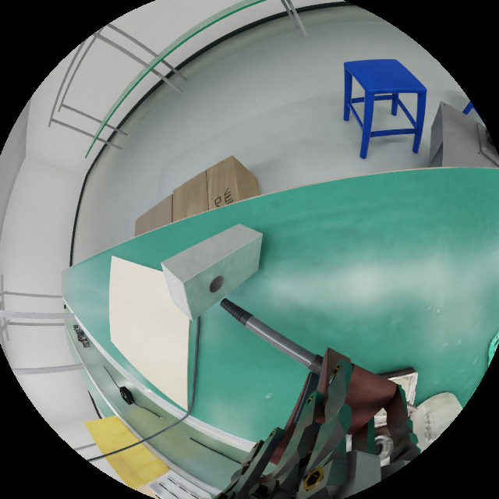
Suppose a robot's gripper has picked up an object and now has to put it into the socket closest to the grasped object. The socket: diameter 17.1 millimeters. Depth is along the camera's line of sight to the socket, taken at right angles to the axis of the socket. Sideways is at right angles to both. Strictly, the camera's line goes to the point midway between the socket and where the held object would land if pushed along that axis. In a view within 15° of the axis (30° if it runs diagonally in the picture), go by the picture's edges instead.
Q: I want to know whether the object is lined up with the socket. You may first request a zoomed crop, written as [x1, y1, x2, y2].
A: [170, 240, 270, 340]
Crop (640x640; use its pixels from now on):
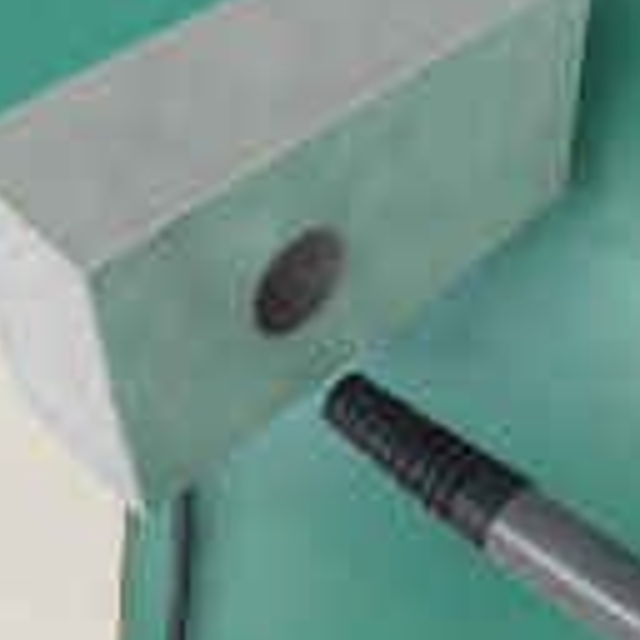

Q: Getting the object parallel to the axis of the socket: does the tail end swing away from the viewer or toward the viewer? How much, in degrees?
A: away, 1°

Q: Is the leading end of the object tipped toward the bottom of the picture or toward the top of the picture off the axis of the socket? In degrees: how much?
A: up, 1°

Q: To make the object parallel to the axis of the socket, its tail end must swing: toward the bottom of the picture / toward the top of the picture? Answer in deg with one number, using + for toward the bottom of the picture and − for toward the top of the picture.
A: -1
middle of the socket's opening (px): (299, 283)
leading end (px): (338, 393)
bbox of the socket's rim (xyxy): [255, 232, 341, 334]
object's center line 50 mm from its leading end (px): (630, 601)
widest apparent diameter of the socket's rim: 119 px
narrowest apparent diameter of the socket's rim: 64 px
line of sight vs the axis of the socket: 58°
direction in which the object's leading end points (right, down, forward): [-0.77, -0.40, 0.49]
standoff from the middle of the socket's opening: 14 mm
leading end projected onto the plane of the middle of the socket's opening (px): (268, 341)
